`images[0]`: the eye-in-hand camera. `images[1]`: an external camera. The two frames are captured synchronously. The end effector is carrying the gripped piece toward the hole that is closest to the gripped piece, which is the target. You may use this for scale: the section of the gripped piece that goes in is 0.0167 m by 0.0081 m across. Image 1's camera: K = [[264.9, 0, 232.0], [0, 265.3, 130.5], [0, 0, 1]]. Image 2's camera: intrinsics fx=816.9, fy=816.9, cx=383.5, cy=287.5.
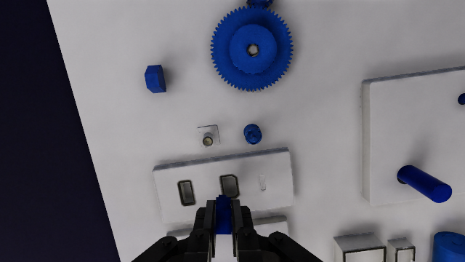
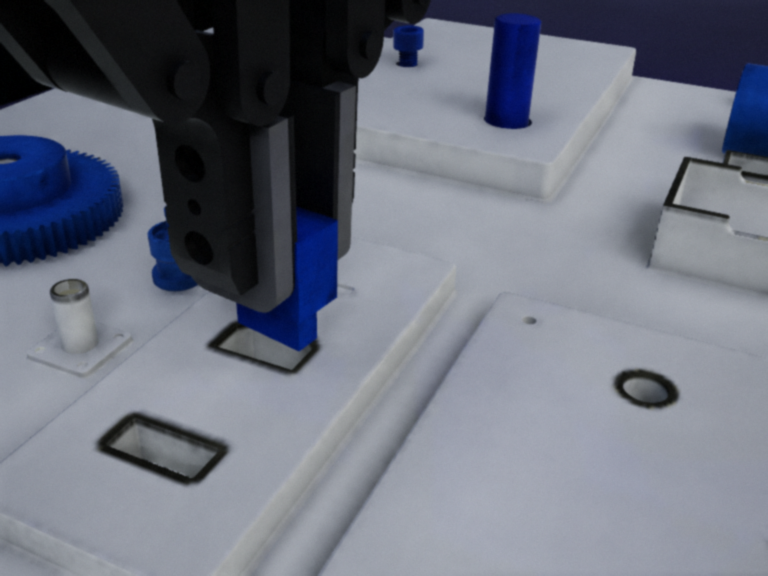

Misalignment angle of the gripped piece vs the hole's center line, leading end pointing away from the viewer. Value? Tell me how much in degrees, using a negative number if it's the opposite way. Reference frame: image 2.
-1
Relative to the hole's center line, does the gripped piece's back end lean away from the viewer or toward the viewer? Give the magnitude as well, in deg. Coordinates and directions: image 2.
1 deg away
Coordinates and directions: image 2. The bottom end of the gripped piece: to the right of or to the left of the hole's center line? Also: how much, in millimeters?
3 mm right
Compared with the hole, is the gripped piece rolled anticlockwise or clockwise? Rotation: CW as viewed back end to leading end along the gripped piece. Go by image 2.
clockwise
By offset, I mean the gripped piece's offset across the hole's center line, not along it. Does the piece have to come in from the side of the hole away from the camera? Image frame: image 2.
No
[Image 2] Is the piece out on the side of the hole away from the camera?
No
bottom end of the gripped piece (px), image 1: (223, 203)
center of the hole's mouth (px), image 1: (229, 187)
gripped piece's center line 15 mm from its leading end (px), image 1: (223, 214)
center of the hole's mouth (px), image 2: (266, 343)
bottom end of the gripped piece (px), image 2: (280, 328)
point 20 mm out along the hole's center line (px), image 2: (261, 266)
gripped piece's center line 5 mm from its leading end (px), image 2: (279, 308)
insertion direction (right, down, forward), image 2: [-0.03, 0.85, 0.53]
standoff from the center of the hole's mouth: 11 mm
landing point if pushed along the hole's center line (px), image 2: (282, 371)
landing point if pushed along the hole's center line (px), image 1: (223, 197)
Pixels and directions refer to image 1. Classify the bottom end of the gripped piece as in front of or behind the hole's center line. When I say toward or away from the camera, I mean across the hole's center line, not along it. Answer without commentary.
behind
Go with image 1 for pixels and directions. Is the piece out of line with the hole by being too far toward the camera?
No
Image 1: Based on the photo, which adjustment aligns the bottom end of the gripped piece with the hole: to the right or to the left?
right
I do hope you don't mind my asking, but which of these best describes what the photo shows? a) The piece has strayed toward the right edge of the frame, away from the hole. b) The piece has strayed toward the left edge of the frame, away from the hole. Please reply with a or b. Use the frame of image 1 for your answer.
b
